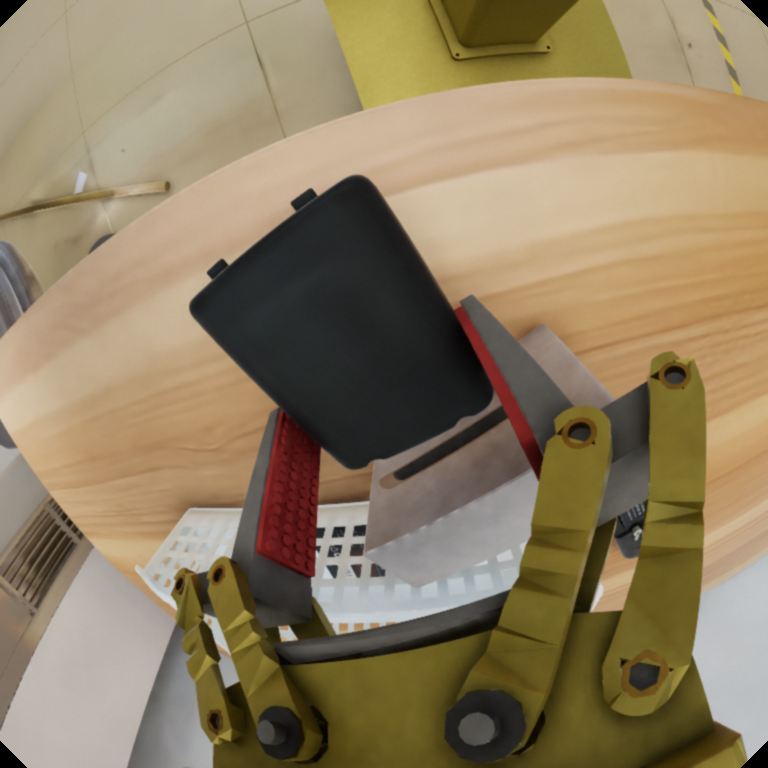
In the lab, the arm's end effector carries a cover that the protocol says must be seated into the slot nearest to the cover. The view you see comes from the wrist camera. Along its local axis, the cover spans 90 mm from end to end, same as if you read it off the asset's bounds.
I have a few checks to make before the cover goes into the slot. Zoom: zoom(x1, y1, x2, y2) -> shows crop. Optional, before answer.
zoom(150, 210, 580, 640)
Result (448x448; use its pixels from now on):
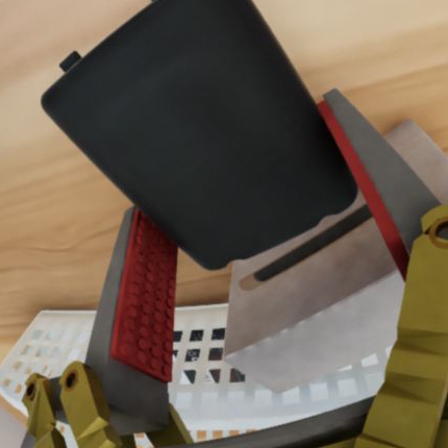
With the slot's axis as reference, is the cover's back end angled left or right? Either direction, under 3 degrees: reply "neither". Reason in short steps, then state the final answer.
Leading end at (281, 240)
50 mm back along its center line: (196, 136)
If it were straight, that would be at (181, 138)
The difference has a component of 12.9 px right
At about 3.38 px/mm, that's 12.9 / 3.38 = 3.8 mm
Its back end leans asin(3.8 / 50) = 4° that way, so its leading end points left
=> right
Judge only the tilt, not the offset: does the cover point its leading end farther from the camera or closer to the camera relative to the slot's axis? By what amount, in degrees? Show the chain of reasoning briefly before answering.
If it were straight, the cover would be seen about 60° from end-on
It's seen about 49° from end-on
Its back end leans 60 - 49 = 11° closer to the camera, so its leading end points farther from the camera
=> farther, 11 degrees
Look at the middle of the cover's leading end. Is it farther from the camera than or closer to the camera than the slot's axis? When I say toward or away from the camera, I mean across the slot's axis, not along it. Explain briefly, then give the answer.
Leading end at (281, 240), slot at (322, 240)
Gap along the axis ≈ 14.3 mm
Pushed straight in, it lands at (305, 263)
Its miss has a component of 5.0 px closer to the camera
Scale that way ≈ 1.51 px/mm
Offset = 5.0 / 1.51 = 3.3 mm
=> closer
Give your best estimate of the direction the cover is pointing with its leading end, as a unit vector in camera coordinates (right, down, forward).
[0.54, 0.67, 0.51]
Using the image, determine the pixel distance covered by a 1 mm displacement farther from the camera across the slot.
1.5
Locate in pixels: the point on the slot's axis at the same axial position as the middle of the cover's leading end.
(300, 215)
